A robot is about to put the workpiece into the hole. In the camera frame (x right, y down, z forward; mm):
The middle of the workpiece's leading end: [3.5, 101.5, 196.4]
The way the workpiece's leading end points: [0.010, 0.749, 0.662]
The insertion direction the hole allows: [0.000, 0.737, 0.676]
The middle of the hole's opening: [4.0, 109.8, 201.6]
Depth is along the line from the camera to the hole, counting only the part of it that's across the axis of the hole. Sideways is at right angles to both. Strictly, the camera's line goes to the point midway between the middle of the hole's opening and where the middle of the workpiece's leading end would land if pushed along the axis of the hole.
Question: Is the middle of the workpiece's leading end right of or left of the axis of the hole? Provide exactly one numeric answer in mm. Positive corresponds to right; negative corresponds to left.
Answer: -1

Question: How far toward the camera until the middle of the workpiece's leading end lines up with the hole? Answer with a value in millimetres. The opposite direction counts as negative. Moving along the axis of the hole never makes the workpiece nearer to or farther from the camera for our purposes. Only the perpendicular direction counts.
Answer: +2

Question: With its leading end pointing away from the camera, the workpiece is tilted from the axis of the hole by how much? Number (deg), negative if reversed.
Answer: -1

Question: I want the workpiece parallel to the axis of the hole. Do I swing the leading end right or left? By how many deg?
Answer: Left, 1°
